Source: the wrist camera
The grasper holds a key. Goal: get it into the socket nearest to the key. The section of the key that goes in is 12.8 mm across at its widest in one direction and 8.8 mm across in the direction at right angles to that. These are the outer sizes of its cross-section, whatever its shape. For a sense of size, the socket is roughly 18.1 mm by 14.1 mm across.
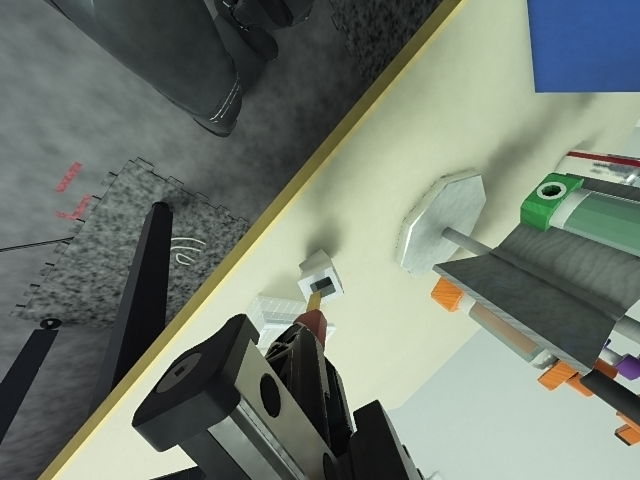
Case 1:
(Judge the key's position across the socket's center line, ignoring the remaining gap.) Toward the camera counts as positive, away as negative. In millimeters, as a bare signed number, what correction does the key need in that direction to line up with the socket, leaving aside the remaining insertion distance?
1.7

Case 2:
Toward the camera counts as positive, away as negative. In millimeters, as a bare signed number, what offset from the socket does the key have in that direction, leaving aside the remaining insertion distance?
-1.7

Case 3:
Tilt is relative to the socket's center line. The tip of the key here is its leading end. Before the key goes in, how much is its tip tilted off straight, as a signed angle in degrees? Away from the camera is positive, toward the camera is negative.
-15°

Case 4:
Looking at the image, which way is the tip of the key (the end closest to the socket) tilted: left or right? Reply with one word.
right

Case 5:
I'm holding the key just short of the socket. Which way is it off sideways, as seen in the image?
Left.
